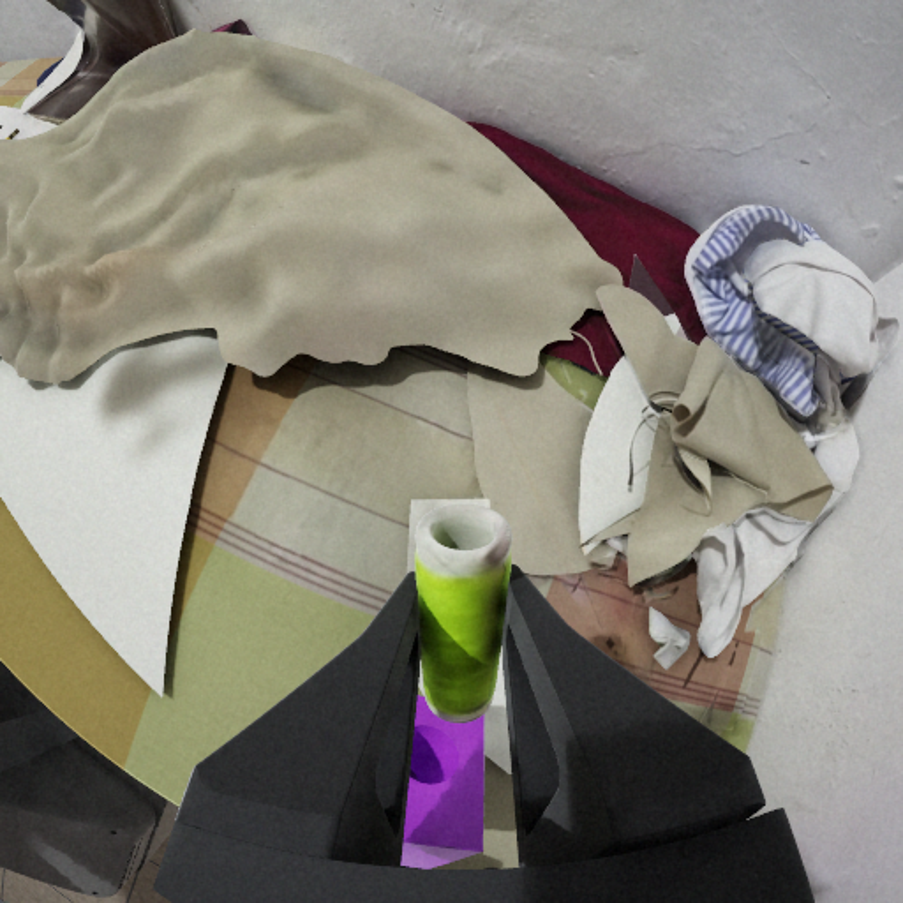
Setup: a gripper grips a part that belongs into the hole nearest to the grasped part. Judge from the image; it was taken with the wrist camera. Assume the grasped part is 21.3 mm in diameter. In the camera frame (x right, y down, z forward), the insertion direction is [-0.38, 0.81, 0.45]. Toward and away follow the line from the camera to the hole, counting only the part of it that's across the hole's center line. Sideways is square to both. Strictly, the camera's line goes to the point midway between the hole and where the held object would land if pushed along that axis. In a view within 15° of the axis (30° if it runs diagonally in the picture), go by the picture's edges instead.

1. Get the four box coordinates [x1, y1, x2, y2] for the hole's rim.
[395, 725, 458, 784]
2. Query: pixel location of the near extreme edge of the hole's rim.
[406, 774]
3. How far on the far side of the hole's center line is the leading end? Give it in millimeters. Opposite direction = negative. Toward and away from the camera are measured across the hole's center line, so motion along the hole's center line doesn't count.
9
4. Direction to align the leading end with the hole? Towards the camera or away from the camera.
towards
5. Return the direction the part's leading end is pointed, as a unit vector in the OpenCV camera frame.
[-0.01, 0.89, 0.45]
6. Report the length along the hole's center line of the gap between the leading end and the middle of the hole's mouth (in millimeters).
25 mm
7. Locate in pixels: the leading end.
[459, 696]
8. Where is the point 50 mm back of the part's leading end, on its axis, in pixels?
[462, 580]
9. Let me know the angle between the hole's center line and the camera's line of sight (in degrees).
29 deg
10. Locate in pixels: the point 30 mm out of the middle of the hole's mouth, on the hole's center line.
[464, 718]
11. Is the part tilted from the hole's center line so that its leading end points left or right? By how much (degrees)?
right, 19 deg
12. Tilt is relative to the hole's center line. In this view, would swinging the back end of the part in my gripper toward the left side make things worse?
Yes
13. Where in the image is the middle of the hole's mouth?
[427, 754]
